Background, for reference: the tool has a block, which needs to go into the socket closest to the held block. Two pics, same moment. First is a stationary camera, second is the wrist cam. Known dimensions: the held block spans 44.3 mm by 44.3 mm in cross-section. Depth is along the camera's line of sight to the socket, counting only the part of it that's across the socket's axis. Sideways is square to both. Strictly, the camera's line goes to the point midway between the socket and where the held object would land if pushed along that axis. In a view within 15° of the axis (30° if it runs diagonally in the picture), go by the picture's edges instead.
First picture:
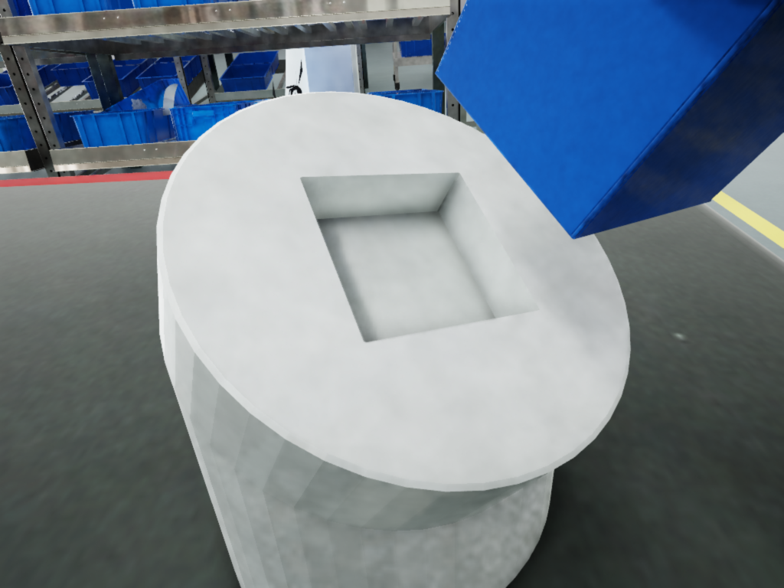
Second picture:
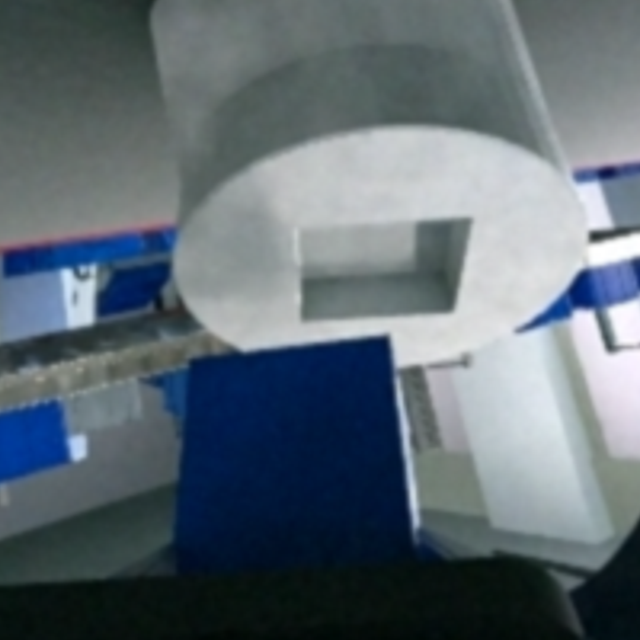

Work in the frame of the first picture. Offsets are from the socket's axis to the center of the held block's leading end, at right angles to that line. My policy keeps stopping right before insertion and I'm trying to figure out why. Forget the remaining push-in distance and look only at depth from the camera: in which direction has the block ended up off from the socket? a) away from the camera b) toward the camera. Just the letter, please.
a
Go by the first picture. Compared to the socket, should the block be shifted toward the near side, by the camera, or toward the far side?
Toward the near side, 14.9 mm.
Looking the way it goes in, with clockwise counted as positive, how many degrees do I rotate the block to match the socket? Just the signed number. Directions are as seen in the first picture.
+8
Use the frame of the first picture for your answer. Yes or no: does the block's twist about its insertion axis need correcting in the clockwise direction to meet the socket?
Yes
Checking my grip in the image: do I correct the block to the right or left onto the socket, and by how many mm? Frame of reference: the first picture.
Left, 16.1 mm
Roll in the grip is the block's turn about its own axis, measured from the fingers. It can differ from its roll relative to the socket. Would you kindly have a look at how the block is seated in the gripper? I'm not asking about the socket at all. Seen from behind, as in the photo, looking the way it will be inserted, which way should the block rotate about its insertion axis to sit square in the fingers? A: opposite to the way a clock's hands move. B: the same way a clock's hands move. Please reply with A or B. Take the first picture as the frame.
B
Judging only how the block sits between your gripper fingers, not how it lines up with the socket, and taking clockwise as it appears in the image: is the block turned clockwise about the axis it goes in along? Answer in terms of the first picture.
No
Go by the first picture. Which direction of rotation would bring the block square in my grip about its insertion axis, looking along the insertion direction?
Clockwise
